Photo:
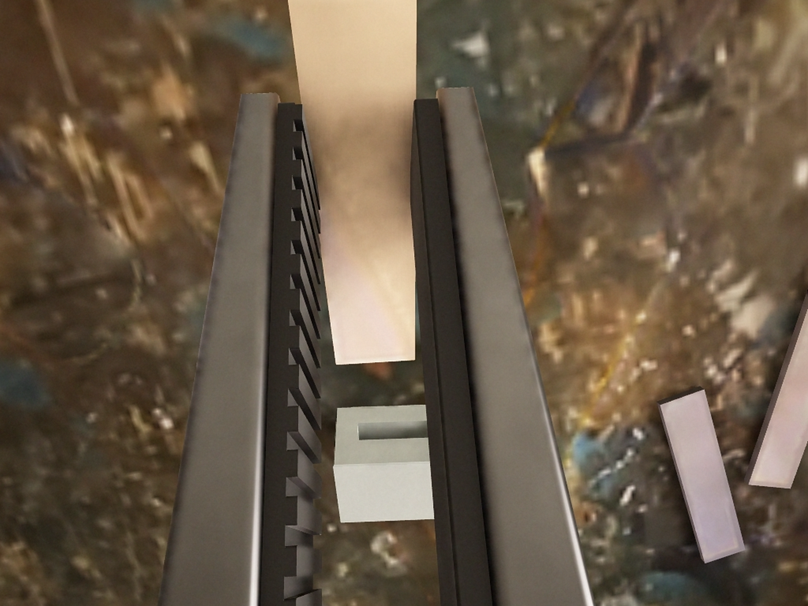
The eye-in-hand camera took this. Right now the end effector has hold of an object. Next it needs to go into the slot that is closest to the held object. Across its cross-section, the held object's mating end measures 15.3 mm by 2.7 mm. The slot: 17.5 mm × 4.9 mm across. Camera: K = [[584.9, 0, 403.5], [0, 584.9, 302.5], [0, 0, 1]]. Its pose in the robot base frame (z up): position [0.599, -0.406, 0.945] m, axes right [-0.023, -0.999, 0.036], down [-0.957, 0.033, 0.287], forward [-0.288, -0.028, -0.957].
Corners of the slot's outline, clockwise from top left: (357, 423), (430, 420), (432, 437), (357, 440)
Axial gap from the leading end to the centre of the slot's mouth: 31.4 mm

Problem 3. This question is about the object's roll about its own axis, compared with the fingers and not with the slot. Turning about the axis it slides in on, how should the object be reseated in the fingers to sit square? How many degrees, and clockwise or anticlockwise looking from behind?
2 degrees clockwise

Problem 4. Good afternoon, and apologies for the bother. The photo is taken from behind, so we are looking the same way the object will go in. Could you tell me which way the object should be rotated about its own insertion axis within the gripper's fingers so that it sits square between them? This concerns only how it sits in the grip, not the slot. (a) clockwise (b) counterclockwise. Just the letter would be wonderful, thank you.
a

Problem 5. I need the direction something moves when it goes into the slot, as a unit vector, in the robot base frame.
[-0.91, 0.01, -0.41]

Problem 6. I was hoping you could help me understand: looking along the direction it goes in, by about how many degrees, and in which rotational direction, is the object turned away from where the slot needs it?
3° counterclockwise

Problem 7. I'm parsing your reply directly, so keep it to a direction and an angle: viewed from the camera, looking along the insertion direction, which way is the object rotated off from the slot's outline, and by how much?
counterclockwise 3°
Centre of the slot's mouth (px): (394, 430)

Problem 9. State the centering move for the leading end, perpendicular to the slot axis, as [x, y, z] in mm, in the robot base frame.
[2.6, -3.6, -5.9]
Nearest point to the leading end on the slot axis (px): (392, 334)

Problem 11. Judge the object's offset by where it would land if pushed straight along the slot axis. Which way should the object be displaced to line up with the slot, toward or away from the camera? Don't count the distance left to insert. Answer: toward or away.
away

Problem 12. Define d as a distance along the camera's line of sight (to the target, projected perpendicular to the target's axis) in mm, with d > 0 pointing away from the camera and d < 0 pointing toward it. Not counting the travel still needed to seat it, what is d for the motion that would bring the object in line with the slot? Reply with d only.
6.4
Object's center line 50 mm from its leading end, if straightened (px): (363, 104)

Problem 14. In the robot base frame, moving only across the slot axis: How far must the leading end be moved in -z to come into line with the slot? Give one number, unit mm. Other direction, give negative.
5.9
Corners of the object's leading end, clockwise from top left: (336, 355), (413, 349), (414, 359), (336, 365)
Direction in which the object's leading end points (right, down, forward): [0.01, 0.76, 0.65]
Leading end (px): (375, 357)
